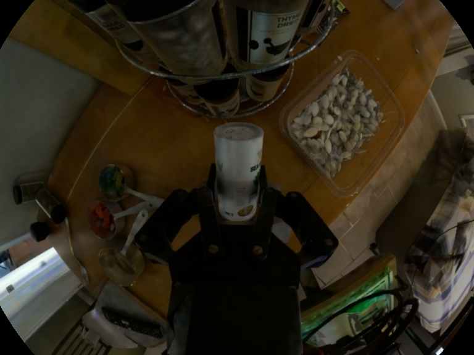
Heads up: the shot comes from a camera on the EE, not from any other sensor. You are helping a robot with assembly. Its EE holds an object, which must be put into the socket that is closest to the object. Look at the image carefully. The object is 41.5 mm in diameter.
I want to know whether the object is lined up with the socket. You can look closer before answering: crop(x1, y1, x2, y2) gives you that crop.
crop(160, 120, 320, 280)
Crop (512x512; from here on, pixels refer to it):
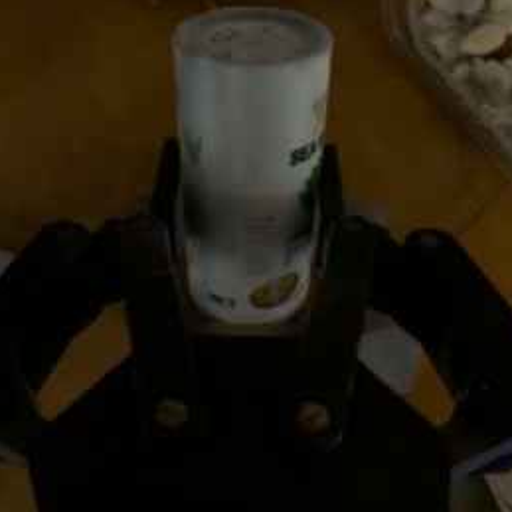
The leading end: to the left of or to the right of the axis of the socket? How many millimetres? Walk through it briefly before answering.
Leading end at x=248, y=284, socket at x=250, y=277
Gap along the axis ≈ 1.6 mm
Pushed straight in, it lands at x=248, y=287
Its miss has a component of 1.6 px left
Scale that way ≈ 2.87 px/mm
Offset = 1.6 / 2.87 = 0.6 mm
Answer: 0.6 mm left
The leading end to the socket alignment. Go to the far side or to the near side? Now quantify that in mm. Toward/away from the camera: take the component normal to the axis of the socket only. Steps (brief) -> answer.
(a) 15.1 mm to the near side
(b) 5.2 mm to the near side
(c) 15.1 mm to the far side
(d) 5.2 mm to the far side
Leading end at x=248, y=284, socket at x=250, y=277
Gap along the axis ≈ 1.6 mm
Pushed straight in, it lands at x=248, y=287
Its miss has a component of 9.8 px to the near side
Scale that way ≈ 1.9 px/mm
Offset = 9.8 / 1.9 = 5.2 mm
Answer: d
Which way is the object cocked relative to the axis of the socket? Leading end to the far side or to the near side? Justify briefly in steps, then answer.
If it were straight, the object would be seen about 48° from end-on
It's seen about 44° from end-on
Its back end leans 48 - 44 = 4° to the near side, so its leading end points to the far side
Answer: Far side
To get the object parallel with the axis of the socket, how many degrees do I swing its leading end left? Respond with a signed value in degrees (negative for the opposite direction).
0
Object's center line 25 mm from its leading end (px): x=249, y=229
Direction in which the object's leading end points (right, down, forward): [-0.01, 0.81, 0.59]
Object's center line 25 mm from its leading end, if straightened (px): x=249, y=225
